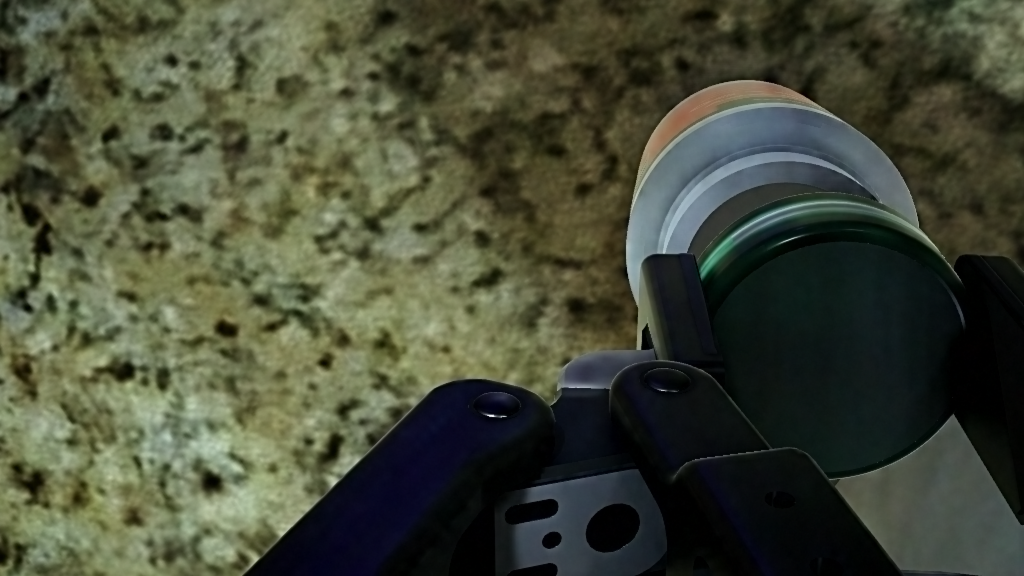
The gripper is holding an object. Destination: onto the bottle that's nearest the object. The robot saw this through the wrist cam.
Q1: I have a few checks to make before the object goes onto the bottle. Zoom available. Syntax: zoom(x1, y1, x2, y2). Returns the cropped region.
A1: zoom(534, 60, 1024, 550)
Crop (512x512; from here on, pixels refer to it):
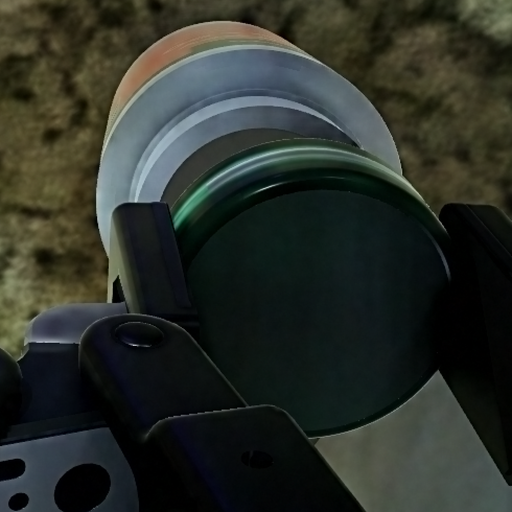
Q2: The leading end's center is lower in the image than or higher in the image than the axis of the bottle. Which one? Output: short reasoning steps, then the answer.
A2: Leading end at (291, 270), bottle at (259, 230)
Gap along the axis ≈ 11.5 mm
Pushed straight on, it lands at (282, 250)
Its miss has a component of 19.4 px toward the bottom of the picture
Scale that way ≈ 6.48 px/mm
Offset = 19.4 / 6.48 = 3.0 mm
Answer: lower
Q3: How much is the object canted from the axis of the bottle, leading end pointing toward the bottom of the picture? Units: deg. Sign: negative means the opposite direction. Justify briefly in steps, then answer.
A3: Leading end at (291, 270)
10 mm back along its center line: (305, 302)
If it were straight, that would be at (300, 289)
The difference has a component of 12.3 px toward the bottom of the picture
At about 7.23 px/mm, that's 12.3 / 7.23 = 1.7 mm
Its rear end leans asin(1.7 / 10) = 10° that way, so its leading end points toward the top of the picture
Answer: -10
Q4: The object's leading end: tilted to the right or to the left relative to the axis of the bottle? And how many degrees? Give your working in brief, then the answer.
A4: Leading end at (291, 270)
10 mm back along its center line: (305, 302)
If it were straight, that would be at (300, 289)
The difference has a component of 6.0 px to the right
At about 7.71 px/mm, that's 6.0 / 7.71 = 0.8 mm
Its rear end leans asin(0.8 / 10) = 5° that way, so its leading end points to the left
Answer: left, 5°
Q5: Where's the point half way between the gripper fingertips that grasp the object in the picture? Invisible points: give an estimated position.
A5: (292, 262)
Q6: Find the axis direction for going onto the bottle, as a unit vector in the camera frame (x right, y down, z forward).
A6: [0.13, -0.23, 0.96]
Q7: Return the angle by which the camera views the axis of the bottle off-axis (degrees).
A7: 14°
